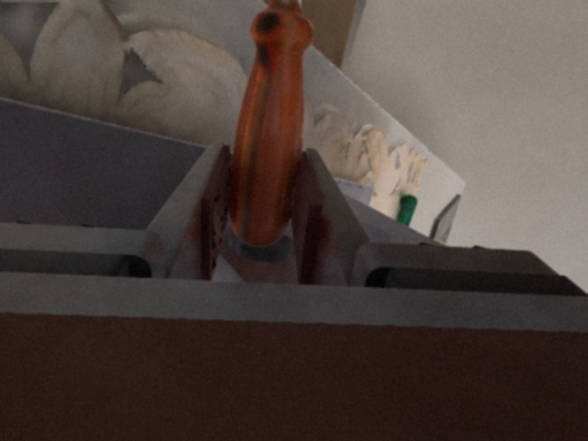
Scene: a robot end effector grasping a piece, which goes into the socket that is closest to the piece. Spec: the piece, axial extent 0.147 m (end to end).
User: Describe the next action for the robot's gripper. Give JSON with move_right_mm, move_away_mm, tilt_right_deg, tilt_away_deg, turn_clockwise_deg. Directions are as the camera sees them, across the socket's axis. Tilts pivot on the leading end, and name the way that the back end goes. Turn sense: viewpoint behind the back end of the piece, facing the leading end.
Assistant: {"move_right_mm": 3.2, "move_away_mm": 1.8, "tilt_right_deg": 1, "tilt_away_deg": 2, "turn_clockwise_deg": 0}
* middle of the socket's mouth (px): [266, 245]
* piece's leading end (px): [256, 241]
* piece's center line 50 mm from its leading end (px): [276, 76]
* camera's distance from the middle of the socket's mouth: 12.6 cm
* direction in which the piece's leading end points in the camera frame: [-0.15, 0.91, 0.39]
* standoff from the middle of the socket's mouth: 1.9 mm
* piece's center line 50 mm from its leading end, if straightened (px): [278, 76]
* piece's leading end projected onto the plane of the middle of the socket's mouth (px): [256, 246]
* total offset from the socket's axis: 3.7 mm
